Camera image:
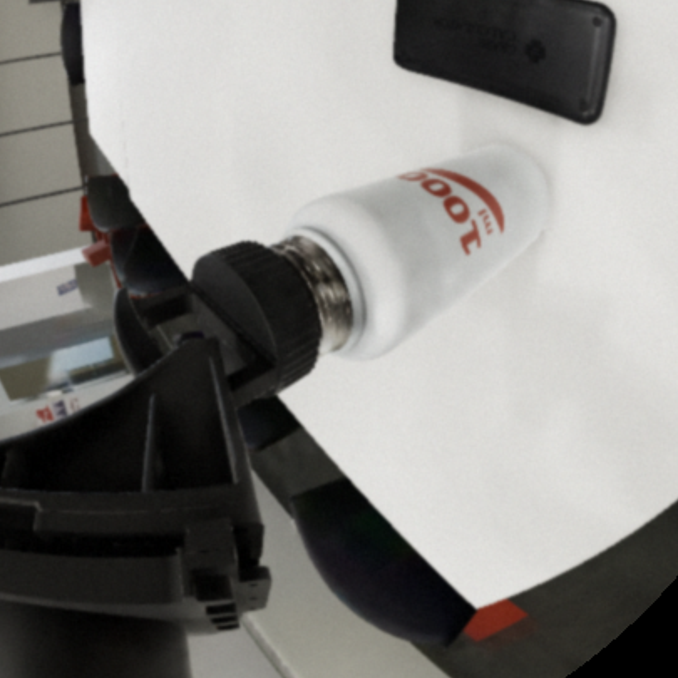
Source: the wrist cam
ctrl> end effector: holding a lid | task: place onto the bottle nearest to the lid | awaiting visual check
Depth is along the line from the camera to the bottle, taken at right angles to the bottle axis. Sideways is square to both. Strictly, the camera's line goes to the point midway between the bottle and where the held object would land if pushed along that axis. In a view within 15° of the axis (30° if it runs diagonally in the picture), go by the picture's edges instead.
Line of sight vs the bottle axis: 61.8°
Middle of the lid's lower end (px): (268, 311)
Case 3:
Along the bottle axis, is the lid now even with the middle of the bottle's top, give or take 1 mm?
No
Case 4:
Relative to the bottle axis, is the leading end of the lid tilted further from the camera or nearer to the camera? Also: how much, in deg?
2.6° further
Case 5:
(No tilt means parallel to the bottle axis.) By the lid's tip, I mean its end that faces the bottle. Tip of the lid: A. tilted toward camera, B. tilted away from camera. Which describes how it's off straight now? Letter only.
B
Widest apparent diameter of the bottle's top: 120 px
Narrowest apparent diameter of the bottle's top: 59 px
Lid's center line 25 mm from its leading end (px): (221, 333)
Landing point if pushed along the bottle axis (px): (287, 303)
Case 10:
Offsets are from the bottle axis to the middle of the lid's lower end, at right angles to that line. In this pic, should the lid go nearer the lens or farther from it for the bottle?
Farther
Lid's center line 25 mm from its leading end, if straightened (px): (219, 330)
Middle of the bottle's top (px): (283, 305)
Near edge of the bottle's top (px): (314, 292)
